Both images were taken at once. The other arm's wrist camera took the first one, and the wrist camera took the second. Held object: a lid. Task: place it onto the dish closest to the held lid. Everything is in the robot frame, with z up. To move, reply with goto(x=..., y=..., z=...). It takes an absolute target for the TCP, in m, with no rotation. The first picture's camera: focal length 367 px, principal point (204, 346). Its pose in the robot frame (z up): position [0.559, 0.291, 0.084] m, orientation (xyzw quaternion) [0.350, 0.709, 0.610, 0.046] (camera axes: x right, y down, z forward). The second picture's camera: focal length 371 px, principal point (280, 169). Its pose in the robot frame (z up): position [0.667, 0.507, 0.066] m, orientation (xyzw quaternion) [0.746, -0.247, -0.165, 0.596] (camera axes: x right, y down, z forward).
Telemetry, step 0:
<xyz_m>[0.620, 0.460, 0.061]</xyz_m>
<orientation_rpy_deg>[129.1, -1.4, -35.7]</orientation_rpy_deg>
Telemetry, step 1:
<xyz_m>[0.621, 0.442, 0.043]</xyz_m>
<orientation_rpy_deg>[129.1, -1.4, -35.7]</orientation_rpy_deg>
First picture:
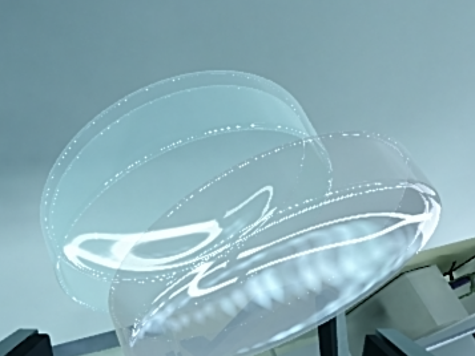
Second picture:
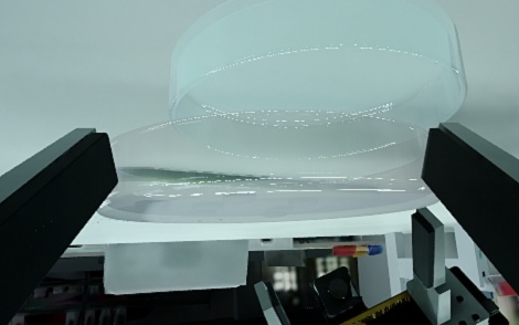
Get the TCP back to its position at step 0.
goto(x=0.620, y=0.460, z=0.061)

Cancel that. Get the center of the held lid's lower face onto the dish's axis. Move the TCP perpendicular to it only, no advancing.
goto(x=0.634, y=0.432, z=0.043)
